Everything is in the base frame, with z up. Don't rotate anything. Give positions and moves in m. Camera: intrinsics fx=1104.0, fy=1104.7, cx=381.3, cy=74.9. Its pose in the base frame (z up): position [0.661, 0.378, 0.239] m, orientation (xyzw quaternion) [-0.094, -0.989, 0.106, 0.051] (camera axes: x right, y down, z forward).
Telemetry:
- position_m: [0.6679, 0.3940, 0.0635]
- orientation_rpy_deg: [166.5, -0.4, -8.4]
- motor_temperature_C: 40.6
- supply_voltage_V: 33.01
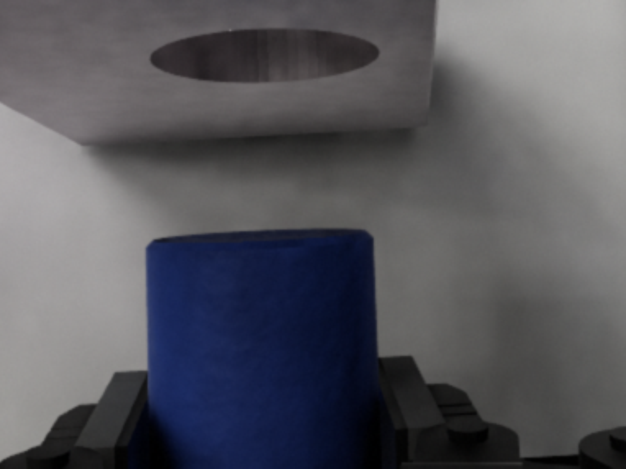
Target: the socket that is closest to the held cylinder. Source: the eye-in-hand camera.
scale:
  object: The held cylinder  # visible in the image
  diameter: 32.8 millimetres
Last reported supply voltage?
33.01 V
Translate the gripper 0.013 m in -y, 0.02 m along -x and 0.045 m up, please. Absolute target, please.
[0.6479, 0.3810, 0.1085]
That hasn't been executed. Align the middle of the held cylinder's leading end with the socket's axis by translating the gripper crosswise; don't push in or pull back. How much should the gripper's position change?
[-0.0016, 0.0002, 0.0027]
